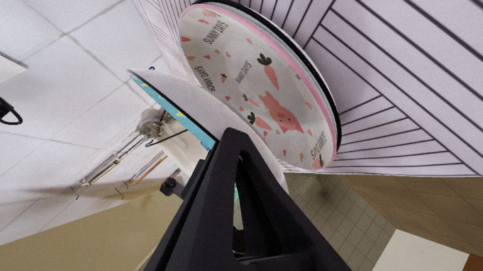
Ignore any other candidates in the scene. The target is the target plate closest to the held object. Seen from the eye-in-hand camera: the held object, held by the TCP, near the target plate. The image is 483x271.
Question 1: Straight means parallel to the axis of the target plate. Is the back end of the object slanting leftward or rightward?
It slants rightward.
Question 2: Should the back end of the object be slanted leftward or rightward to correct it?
It should be slanted leftward.
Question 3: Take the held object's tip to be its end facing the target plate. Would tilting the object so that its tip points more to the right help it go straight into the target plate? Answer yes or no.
yes
